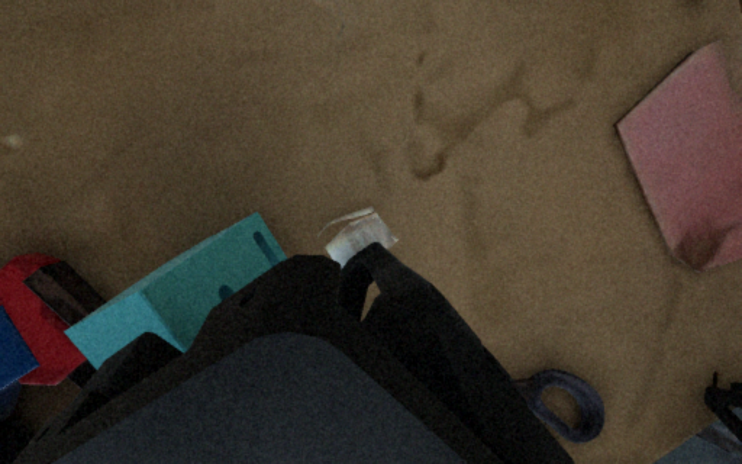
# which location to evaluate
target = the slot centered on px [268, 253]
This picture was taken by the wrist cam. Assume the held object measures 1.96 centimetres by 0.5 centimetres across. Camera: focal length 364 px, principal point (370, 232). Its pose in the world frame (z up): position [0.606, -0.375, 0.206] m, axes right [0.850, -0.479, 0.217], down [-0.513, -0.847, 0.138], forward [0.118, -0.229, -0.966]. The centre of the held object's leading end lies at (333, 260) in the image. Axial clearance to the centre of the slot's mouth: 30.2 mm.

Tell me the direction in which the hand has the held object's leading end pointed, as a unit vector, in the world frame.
[-0.99, -0.03, -0.12]
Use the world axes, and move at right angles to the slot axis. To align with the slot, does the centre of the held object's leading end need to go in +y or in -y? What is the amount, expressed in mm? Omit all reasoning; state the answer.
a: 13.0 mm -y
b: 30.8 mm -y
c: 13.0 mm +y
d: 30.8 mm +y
c
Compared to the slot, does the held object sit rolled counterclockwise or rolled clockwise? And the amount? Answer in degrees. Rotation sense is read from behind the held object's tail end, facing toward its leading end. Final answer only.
Counterclockwise, 4°
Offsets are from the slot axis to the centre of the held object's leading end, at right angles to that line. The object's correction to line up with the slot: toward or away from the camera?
Away
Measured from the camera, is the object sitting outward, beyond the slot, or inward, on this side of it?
Inward
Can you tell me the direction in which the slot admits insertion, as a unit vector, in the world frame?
[-0.93, 0.00, -0.37]
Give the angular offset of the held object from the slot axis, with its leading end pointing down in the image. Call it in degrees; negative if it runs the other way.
+5
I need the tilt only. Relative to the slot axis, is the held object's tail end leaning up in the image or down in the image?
Up
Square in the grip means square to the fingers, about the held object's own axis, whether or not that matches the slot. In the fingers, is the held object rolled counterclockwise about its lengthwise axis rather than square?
No
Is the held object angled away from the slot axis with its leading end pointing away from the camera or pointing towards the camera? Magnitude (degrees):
Towards, 14°
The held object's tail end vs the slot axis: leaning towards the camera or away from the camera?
Away
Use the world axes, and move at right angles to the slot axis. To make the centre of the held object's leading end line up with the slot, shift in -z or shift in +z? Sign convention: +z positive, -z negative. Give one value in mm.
-11.4
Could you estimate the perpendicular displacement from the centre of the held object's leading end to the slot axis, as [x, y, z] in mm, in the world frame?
[4.5, 13.0, -11.4]
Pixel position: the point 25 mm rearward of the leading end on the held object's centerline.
(385, 228)
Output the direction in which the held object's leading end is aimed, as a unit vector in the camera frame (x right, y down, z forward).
[-0.85, 0.52, 0.01]
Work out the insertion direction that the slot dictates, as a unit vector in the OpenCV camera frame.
[-0.87, 0.43, 0.25]
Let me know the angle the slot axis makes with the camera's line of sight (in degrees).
60°
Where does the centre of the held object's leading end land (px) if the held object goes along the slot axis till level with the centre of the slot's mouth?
(274, 288)
